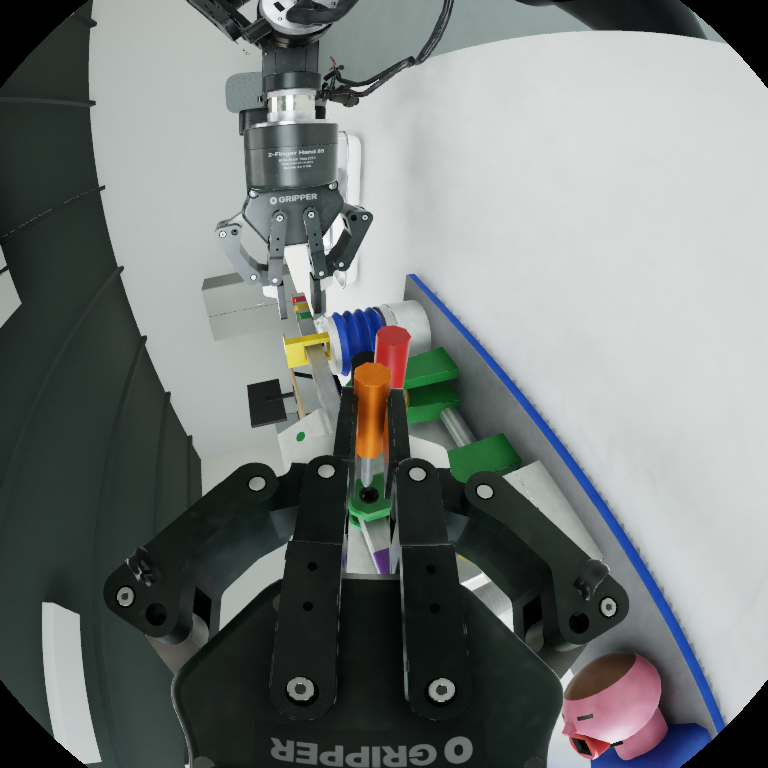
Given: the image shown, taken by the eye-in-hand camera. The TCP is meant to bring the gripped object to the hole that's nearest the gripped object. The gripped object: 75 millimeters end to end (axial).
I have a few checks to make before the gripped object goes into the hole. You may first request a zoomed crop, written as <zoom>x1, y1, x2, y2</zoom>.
<zoom>320, 430, 420, 530</zoom>
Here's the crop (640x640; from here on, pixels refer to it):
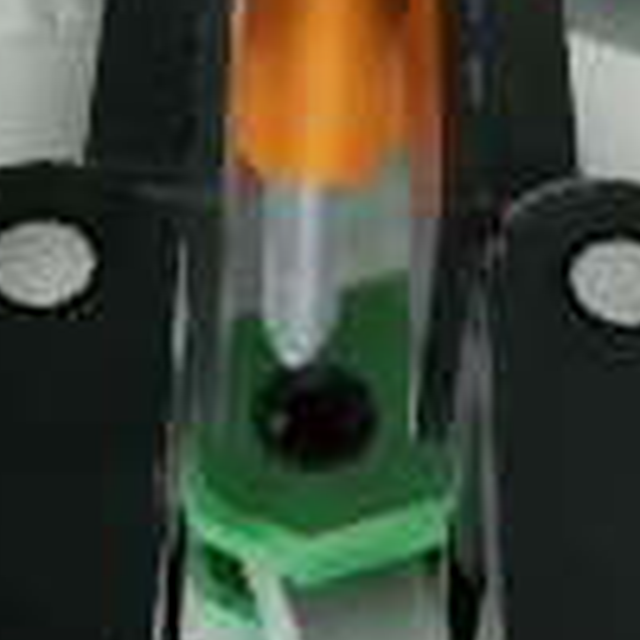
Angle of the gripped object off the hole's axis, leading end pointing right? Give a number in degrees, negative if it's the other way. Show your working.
Leading end at (297, 351)
30 mm back along its center line: (309, 132)
If it were straight, that would be at (311, 152)
The difference has a component of 3.8 px left
At about 14.32 px/mm, that's 3.8 / 14.32 = 0.3 mm
Its back end leans asin(0.3 / 30) = 1° that way, so its leading end points right
Answer: 1
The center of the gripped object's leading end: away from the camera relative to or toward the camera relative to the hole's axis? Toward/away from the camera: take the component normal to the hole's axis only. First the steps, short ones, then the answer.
Leading end at (297, 351), hole at (313, 416)
Gap along the axis ≈ 7.4 mm
Pushed straight in, it lands at (294, 392)
Its miss has a component of 22.7 px away from the camera
Scale that way ≈ 10.53 px/mm
Offset = 22.7 / 10.53 = 2.2 mm
Answer: away
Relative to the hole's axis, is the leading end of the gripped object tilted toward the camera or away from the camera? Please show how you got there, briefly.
If it were straight, the gripped object would be seen about 28° from end-on
It's seen about 31° from end-on
Its back end leans 31 - 28 = 3° away from the camera, so its leading end points toward the camera
Answer: toward
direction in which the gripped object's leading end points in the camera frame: [-0.07, 0.75, 0.66]
